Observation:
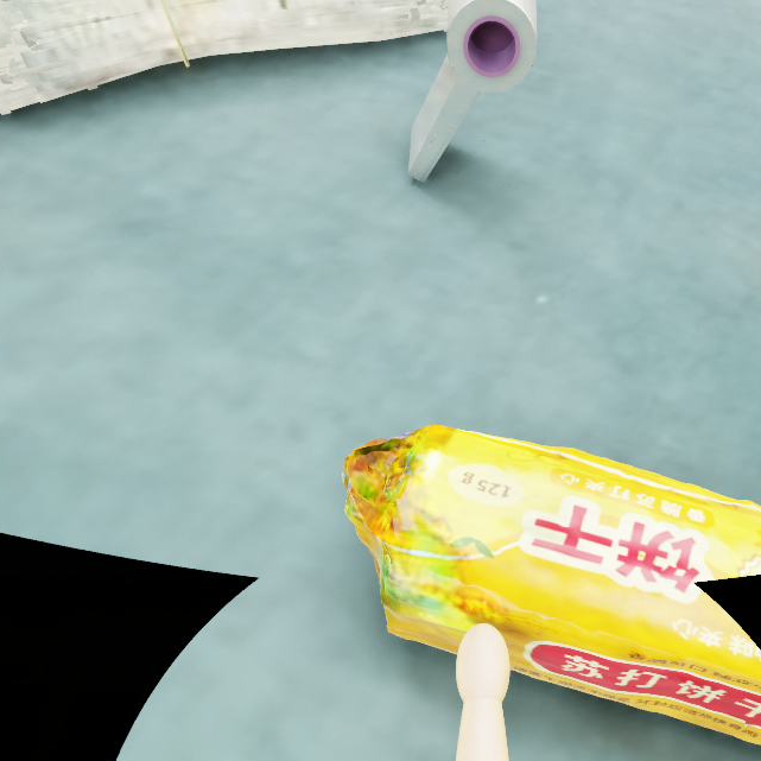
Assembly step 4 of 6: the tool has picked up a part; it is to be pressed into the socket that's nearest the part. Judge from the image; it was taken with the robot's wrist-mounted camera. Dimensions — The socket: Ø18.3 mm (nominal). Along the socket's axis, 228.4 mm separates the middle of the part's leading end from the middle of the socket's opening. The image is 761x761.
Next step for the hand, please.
Shift the part 2.4 mm toward the viewer. Then slide it straight in.
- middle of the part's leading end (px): (483, 624)
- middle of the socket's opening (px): (491, 47)
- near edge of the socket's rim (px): (492, 20)
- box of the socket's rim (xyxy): [467, 21, 515, 72]
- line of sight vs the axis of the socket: 30°
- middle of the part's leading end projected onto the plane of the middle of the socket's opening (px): (490, 54)
